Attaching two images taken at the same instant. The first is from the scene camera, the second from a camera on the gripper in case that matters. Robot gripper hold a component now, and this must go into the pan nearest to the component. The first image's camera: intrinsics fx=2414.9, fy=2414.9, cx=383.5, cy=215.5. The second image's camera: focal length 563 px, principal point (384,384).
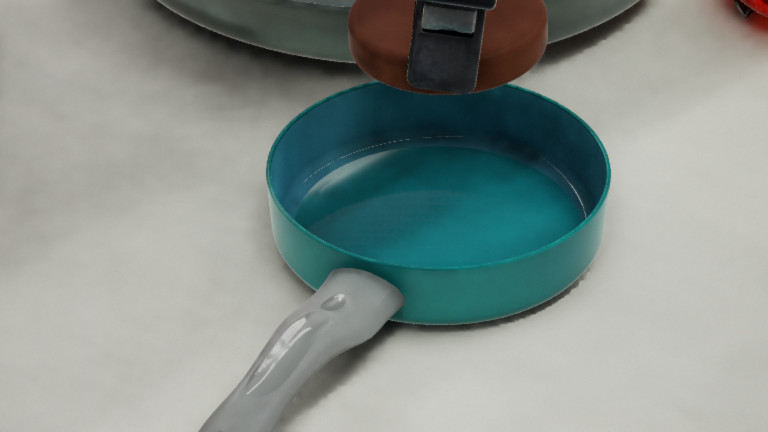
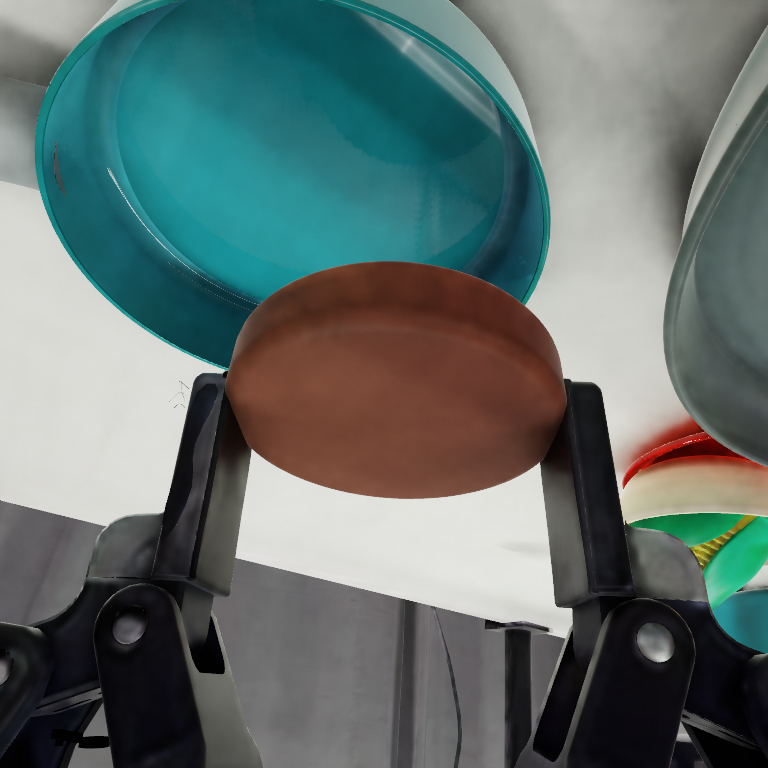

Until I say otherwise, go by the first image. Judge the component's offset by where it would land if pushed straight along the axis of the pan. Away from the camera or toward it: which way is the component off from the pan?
away
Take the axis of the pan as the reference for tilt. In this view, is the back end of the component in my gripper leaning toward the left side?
Yes
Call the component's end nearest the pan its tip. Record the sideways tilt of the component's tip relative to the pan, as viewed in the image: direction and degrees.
Right, 2°
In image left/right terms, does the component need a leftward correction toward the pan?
Yes
